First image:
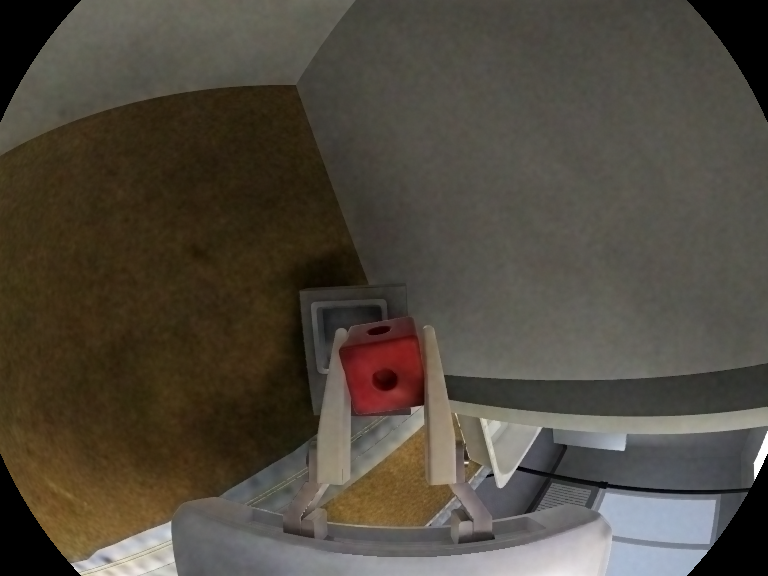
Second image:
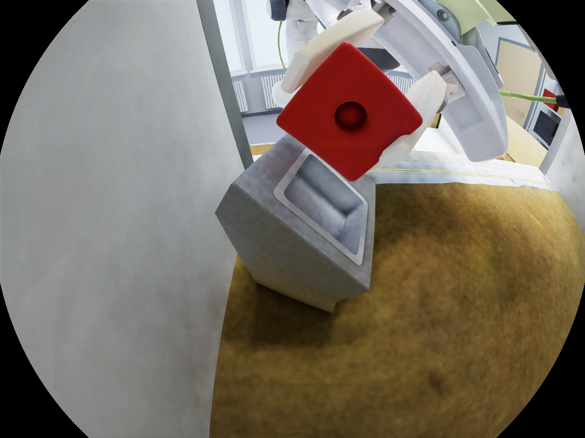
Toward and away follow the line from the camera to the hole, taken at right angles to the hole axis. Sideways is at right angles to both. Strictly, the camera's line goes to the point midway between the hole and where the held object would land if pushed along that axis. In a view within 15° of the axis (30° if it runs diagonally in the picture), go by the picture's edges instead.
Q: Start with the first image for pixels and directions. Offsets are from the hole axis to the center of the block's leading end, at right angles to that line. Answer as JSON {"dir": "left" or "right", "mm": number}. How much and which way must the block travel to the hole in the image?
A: {"dir": "left", "mm": 21.7}

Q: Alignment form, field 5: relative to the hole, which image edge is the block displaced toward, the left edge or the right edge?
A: Right edge

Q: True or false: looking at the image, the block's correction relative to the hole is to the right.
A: False

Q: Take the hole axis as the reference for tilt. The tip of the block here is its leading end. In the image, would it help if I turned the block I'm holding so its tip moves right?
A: Yes

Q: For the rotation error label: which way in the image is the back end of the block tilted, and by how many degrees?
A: Right, 2°

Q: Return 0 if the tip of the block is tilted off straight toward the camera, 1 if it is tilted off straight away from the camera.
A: 0

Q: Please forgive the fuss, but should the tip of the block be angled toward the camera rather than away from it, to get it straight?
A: No

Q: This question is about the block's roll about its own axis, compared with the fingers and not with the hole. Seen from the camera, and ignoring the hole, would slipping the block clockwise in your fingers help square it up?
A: Yes

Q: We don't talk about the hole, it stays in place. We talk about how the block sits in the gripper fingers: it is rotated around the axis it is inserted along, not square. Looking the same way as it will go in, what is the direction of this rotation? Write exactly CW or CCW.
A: CCW

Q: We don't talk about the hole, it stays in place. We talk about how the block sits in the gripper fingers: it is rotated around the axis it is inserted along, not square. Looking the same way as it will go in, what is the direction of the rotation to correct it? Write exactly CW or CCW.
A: CW

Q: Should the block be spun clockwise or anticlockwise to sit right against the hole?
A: clockwise

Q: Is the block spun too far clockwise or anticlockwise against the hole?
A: anticlockwise

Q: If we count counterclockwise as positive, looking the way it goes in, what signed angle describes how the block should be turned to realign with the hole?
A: -8°
